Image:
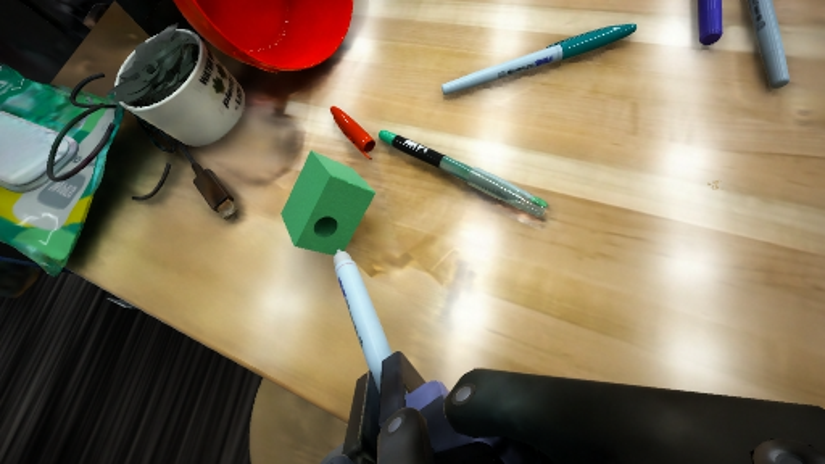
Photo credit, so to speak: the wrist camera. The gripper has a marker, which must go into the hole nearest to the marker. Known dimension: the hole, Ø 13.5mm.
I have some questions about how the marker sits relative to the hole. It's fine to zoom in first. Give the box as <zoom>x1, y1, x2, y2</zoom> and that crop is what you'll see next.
<zoom>240, 160, 410, 330</zoom>
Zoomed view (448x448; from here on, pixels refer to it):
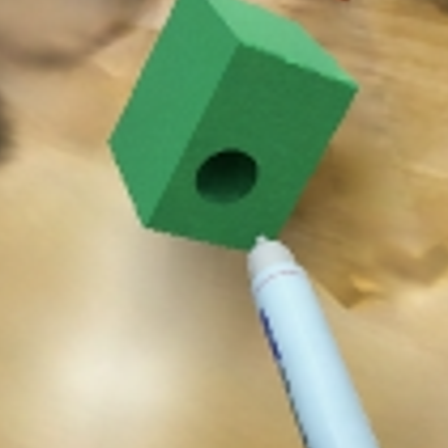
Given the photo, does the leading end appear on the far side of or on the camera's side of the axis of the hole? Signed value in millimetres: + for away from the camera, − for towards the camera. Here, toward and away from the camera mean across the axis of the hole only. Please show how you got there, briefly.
Leading end at (260, 236), hole at (227, 177)
Gap along the axis ≈ 21.0 mm
Pushed straight in, it lands at (229, 185)
Its miss has a component of 8.1 px away from the camera
Scale that way ≈ 3.88 px/mm
Offset = 8.1 / 3.88 = 2.1 mm
Final answer: 2.1
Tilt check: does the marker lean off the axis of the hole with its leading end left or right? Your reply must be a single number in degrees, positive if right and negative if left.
6
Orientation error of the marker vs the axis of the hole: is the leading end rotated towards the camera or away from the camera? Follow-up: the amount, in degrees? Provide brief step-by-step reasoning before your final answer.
Leading end at (260, 236)
50 mm back along its center line: (334, 428)
If it were straight, that would be at (359, 405)
The difference has a component of 7.6 px away from the camera
At about 4.07 px/mm, that's 7.6 / 4.07 = 1.9 mm
Its rear end leans asin(1.9 / 50) = 2° that way, so its leading end points towards the camera
Final answer: 2° towards
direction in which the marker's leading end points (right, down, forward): [-0.39, -0.57, 0.72]
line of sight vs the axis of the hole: 34°
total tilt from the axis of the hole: 6°
